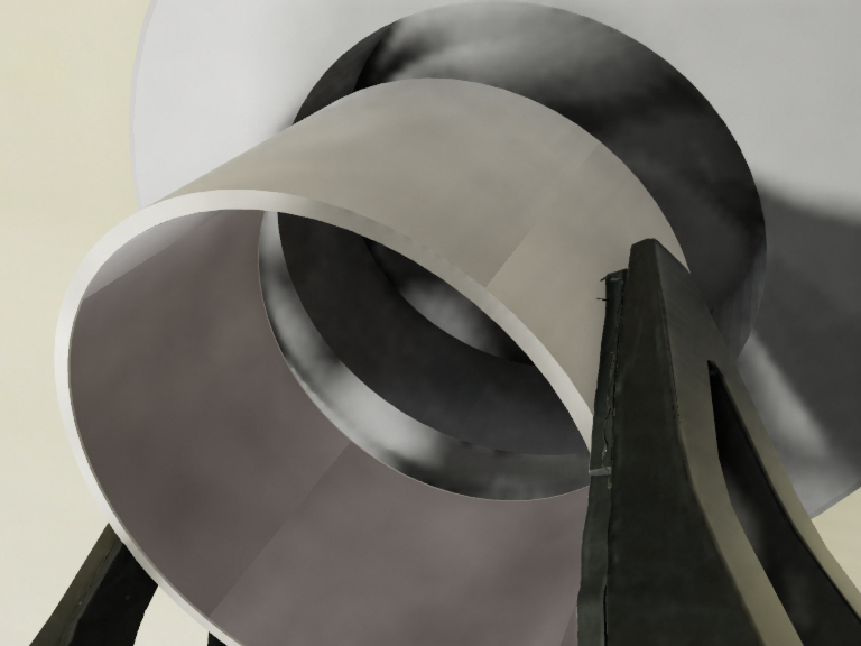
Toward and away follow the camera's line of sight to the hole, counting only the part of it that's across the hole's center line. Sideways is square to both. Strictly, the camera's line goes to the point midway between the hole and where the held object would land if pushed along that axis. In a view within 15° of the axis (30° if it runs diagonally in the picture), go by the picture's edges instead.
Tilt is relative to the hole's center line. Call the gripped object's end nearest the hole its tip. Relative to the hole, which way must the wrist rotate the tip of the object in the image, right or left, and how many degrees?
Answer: Left, 5 degrees
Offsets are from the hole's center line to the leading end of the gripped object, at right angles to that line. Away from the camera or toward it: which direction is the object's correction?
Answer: Toward the camera.
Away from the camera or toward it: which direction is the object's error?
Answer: Away from the camera.
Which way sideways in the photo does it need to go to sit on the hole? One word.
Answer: right
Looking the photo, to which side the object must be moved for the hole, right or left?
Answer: Right
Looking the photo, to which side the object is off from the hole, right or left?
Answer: Left
